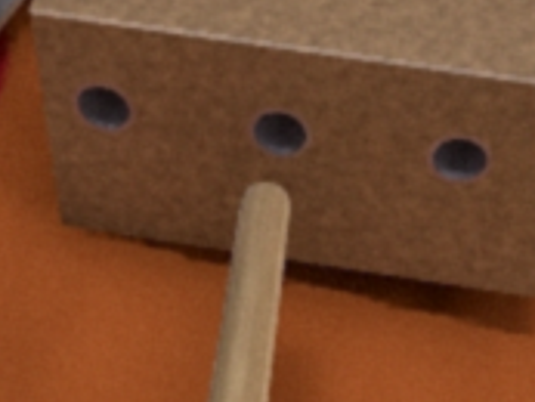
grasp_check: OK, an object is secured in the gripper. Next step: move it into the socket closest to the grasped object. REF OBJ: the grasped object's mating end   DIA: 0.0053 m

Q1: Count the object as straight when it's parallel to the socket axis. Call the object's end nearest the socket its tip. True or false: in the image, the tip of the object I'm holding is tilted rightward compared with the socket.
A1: False
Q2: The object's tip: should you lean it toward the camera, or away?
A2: toward
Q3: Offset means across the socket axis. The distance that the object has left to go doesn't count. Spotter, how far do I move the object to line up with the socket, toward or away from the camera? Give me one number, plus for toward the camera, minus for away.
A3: -4.7 mm
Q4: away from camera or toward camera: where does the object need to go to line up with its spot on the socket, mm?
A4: away from camera, 4.7 mm
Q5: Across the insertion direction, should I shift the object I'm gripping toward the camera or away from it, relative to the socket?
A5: I should shift it away from the camera.
